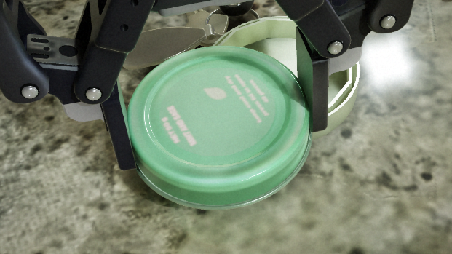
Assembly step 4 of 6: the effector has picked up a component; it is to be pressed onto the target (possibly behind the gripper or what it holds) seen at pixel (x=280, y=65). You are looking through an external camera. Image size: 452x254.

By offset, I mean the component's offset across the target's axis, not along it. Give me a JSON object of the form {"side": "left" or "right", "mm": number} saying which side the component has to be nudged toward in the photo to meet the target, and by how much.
{"side": "right", "mm": 26.9}
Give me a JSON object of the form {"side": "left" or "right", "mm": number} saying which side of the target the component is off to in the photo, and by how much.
{"side": "left", "mm": 26.9}
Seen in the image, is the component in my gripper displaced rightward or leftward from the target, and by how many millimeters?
Leftward, 26.9 mm
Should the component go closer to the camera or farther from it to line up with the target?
Farther
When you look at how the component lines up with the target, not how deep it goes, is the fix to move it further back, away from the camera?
Yes
